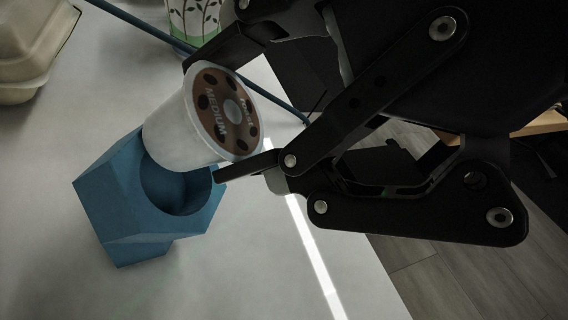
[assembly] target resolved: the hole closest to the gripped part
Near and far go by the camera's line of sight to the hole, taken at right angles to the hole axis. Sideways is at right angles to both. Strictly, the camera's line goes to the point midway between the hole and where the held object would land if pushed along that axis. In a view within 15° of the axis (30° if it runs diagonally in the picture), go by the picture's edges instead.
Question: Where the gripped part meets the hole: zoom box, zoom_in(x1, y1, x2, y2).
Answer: zoom_in(30, 90, 260, 320)
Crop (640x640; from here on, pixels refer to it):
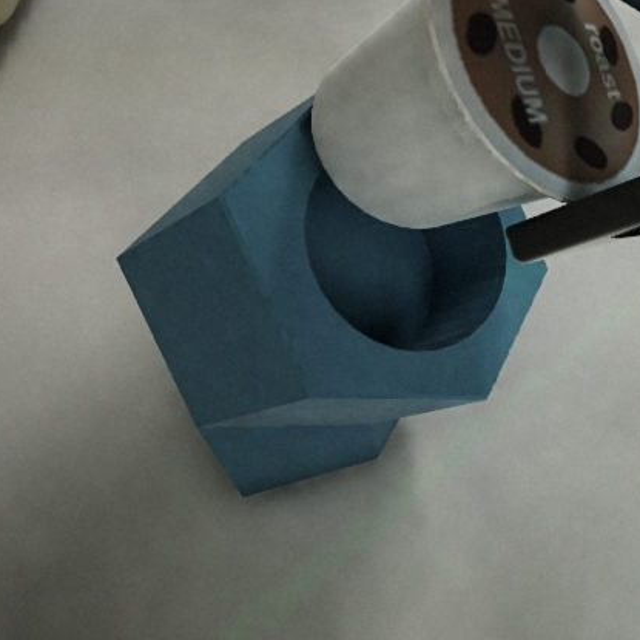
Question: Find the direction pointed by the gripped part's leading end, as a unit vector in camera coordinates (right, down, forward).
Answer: [-0.83, 0.28, 0.47]
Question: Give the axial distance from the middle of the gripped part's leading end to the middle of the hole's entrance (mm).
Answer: 2.6 mm
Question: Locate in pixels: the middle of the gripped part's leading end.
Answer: [400, 142]
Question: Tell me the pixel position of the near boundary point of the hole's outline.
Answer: [323, 294]
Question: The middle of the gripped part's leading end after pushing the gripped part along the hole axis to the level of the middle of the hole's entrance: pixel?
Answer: [392, 146]
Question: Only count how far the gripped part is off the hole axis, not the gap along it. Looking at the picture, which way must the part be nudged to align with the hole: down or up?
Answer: Down
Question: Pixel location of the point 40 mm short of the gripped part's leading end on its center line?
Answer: [542, 69]
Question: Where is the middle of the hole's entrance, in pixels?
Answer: [419, 239]
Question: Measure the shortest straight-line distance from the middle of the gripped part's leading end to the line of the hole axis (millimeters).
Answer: 19.8 mm
